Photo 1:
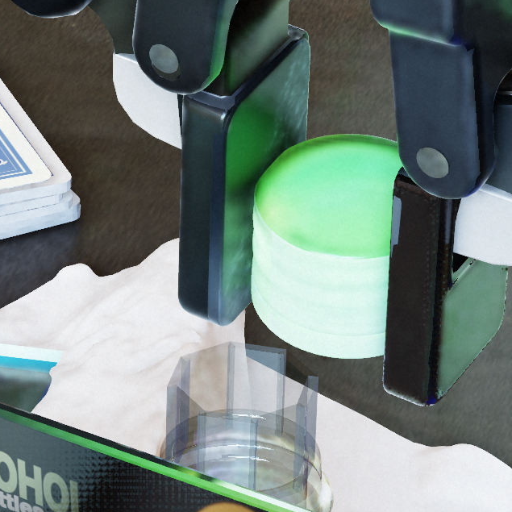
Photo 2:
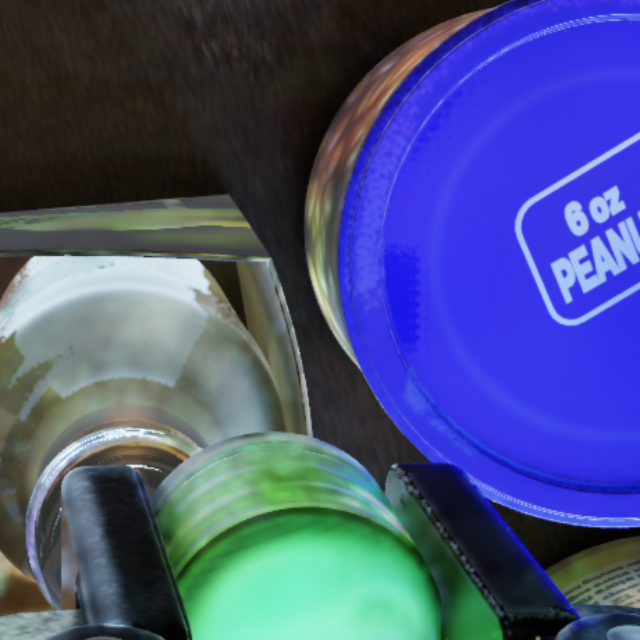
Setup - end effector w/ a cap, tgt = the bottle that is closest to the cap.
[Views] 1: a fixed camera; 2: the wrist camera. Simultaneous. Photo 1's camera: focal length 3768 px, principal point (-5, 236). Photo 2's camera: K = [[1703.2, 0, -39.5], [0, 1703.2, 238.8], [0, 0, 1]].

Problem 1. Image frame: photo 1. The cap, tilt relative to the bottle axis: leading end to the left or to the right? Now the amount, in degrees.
1 degree right
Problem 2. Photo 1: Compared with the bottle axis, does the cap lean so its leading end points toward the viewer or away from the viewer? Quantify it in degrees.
10 degrees away
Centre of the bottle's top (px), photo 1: (242, 381)
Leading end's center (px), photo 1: (348, 294)
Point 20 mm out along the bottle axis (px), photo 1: (246, 254)
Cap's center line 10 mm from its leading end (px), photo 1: (350, 237)
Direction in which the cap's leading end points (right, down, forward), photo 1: [0.03, 0.76, 0.65]
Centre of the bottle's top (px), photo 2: (139, 581)
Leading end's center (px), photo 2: (264, 554)
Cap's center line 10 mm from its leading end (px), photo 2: (284, 601)
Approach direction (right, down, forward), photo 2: [0.07, -0.10, 0.99]
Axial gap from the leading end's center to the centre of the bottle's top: 14.1 mm
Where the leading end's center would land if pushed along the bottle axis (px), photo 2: (250, 516)
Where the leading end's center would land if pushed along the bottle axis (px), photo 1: (343, 383)
